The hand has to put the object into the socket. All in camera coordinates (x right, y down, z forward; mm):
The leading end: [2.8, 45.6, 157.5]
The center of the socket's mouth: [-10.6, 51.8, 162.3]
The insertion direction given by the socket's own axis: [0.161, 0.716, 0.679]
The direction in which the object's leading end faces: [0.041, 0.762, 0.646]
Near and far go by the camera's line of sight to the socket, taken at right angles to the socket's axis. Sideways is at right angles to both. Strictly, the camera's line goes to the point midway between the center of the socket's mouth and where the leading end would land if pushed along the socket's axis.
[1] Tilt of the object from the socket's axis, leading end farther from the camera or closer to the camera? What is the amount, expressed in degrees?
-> closer, 1°

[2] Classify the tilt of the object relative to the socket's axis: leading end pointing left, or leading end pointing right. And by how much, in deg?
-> left, 8°

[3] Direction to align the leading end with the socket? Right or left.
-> left
